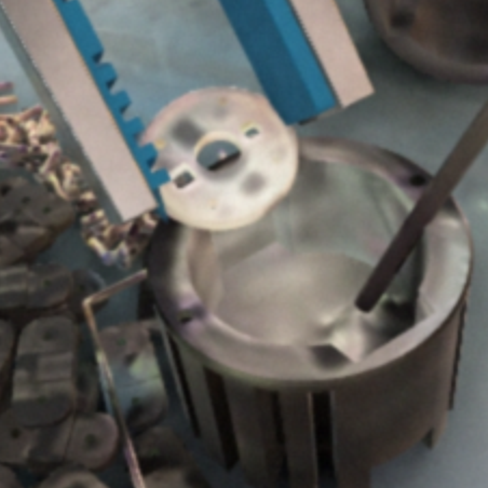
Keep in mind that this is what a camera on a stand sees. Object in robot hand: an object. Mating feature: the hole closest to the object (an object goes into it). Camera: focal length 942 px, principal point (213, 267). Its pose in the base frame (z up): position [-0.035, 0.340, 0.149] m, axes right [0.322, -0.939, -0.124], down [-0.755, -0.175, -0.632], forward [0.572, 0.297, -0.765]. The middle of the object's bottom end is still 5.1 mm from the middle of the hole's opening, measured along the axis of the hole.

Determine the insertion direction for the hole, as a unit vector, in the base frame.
[0.00, 0.00, -1.00]

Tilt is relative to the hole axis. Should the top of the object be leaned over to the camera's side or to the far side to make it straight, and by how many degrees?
To the far side, 15 degrees.

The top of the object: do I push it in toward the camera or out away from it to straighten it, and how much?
Out away from the camera, 15 degrees

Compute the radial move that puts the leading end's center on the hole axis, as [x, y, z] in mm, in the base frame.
[-10.4, -17.2, 0.0]

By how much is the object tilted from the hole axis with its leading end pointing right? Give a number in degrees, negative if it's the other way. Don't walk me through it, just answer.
-1

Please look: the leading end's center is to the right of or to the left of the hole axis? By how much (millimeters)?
12.0 mm left

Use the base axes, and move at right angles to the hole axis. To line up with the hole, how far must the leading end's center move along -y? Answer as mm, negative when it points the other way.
+17.2

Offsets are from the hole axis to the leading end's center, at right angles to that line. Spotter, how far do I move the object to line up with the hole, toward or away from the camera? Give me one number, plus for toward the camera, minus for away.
+16.2 mm

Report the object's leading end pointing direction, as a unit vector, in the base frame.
[0.23, 0.12, -0.97]
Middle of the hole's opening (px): (306, 245)
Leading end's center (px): (219, 160)
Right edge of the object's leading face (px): (297, 150)
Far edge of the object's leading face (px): (213, 95)
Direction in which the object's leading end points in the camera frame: [0.08, 0.42, 0.91]
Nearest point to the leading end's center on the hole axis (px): (304, 223)
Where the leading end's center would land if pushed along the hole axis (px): (223, 182)
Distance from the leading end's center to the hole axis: 20.2 mm
